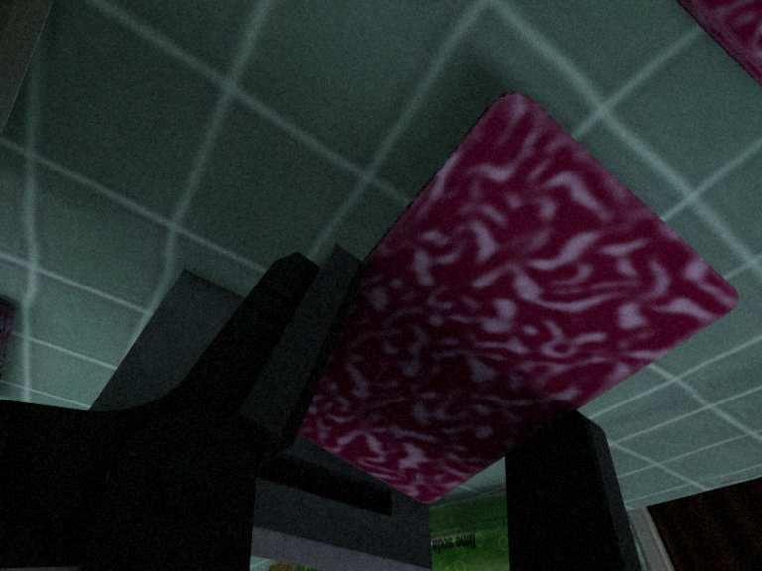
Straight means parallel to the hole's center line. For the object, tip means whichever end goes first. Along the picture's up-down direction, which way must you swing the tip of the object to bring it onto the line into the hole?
Upward
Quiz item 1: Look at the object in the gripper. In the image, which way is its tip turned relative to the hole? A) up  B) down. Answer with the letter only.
B
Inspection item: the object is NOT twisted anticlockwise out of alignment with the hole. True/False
True
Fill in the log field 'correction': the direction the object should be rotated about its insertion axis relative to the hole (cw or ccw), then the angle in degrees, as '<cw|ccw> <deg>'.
ccw 11
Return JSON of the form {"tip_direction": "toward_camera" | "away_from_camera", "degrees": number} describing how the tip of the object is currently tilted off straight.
{"tip_direction": "toward_camera", "degrees": 5}
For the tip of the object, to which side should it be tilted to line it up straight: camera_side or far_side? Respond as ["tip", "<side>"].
["tip", "far_side"]
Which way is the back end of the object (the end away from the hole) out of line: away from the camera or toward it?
Away from the camera
